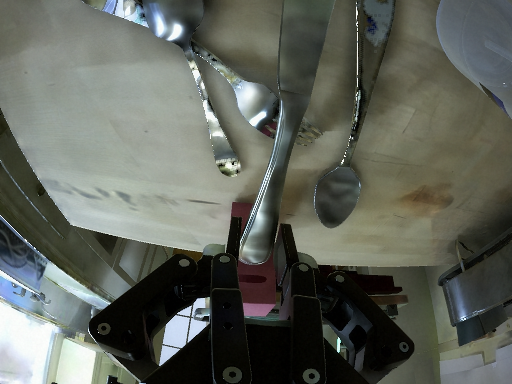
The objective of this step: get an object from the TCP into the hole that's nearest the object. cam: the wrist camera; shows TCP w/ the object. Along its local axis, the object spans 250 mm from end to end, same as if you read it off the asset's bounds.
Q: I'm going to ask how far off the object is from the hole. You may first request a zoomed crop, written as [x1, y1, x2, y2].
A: [150, 130, 320, 300]
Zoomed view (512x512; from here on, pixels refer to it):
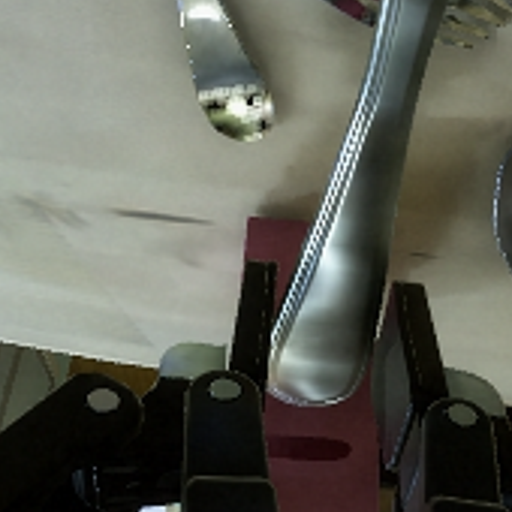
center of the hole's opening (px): (302, 448)
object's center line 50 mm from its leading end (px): (342, 262)
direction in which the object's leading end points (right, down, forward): [-0.16, 0.76, 0.63]
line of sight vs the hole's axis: 20 deg
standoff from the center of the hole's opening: 15 mm
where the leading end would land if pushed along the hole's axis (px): (299, 422)

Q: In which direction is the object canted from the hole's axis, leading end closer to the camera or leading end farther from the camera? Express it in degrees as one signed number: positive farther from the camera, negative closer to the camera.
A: -10

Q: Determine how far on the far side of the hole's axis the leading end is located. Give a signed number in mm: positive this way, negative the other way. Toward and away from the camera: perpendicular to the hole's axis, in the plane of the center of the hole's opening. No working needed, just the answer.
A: 7
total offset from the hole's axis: 7 mm
